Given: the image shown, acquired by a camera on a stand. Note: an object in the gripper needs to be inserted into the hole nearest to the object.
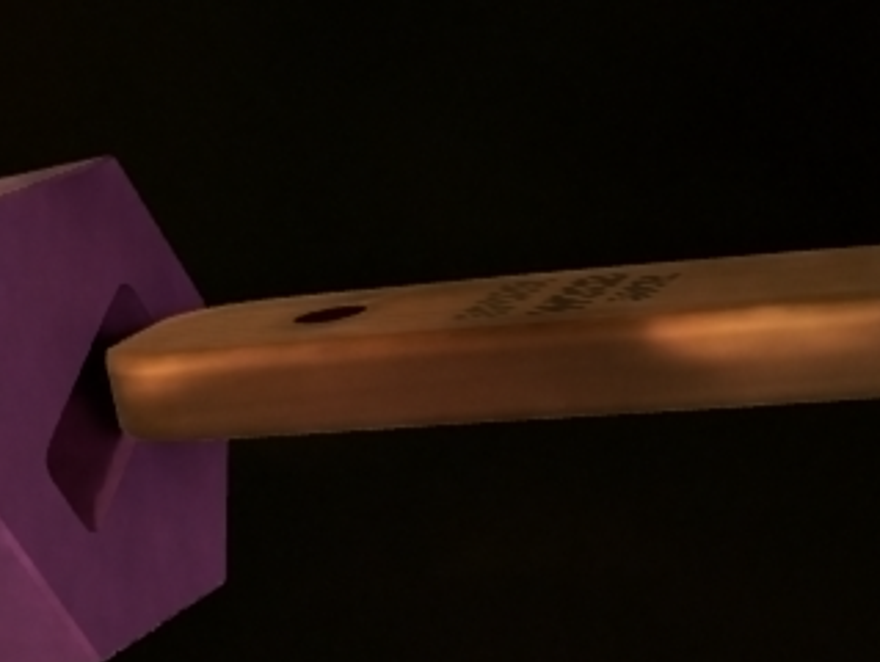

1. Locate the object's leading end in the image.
(130, 377)
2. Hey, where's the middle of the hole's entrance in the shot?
(109, 404)
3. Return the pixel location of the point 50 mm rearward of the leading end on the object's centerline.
(684, 320)
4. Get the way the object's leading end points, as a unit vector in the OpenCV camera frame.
[-0.89, 0.05, 0.45]
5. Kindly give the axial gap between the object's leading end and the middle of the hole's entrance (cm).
0.1 cm
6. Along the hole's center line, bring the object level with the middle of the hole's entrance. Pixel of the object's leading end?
(118, 379)
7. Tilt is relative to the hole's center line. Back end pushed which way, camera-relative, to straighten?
Toward the camera.
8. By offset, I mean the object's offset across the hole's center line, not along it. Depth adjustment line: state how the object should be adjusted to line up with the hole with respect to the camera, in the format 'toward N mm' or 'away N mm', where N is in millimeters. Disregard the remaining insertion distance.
toward 2 mm
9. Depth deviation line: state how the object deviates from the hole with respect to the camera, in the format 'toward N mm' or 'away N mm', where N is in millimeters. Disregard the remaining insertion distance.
away 2 mm
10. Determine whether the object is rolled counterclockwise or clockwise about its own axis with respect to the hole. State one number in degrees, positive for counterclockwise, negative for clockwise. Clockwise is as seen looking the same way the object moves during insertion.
-29
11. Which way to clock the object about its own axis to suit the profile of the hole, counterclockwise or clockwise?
Counterclockwise
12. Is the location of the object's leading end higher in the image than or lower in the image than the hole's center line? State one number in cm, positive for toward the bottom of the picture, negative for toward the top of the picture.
-0.2
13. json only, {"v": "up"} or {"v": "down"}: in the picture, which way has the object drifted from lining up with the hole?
{"v": "up"}
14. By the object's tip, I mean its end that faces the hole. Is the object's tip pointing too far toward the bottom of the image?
No
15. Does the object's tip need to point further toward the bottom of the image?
Yes
